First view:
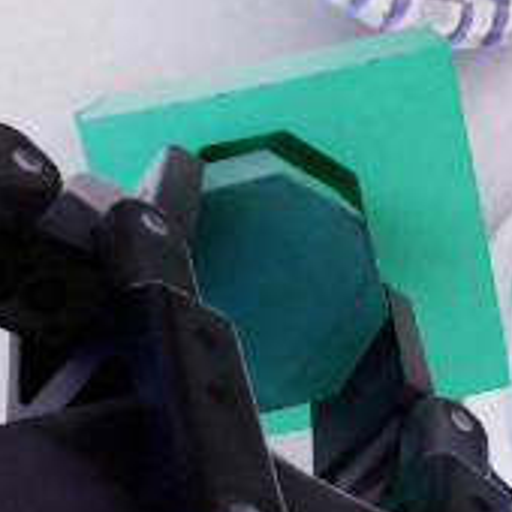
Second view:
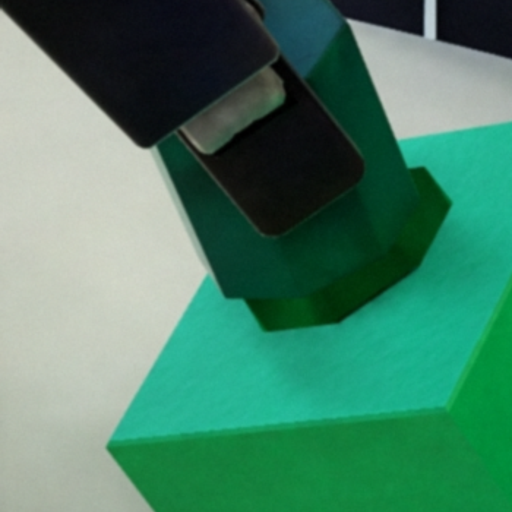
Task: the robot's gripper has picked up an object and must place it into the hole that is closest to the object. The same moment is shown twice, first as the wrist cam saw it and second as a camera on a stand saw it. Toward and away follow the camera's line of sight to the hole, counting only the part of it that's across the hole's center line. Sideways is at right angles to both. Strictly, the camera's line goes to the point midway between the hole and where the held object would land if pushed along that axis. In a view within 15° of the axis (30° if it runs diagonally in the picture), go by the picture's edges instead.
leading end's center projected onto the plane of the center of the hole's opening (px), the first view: (249, 244)
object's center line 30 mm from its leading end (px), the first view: (257, 287)

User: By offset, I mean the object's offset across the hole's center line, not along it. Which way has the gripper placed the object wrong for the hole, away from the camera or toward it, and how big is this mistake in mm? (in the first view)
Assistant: Away from the camera, 3 mm.

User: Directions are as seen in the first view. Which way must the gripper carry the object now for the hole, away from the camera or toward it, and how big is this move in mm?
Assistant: Toward the camera, 3 mm.
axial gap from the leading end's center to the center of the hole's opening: 6 mm
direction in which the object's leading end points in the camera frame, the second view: [0.31, 0.79, 0.52]
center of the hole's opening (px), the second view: (345, 248)
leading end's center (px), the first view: (247, 254)

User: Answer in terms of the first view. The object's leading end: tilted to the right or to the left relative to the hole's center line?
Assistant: left

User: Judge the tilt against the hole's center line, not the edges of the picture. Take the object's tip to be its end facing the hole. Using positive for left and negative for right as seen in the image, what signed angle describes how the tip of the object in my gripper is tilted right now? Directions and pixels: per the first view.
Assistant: 6°
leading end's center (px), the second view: (310, 231)
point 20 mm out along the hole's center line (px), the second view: (289, 166)

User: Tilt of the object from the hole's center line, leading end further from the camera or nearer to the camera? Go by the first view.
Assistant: further

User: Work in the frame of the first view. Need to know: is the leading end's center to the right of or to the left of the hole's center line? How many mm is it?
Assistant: left, 3 mm

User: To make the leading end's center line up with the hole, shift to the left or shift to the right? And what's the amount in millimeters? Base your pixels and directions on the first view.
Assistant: right, 3 mm
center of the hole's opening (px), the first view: (264, 234)
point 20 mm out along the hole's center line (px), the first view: (259, 266)
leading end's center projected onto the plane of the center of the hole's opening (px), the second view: (326, 256)

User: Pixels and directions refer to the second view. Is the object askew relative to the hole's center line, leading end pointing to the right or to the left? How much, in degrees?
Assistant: left, 10°

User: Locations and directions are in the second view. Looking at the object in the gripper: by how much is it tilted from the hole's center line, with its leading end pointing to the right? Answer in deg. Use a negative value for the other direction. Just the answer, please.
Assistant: -10

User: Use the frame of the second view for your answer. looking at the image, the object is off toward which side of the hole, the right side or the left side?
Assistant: the left side

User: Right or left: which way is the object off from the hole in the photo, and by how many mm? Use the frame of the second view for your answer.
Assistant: Left, 3 mm
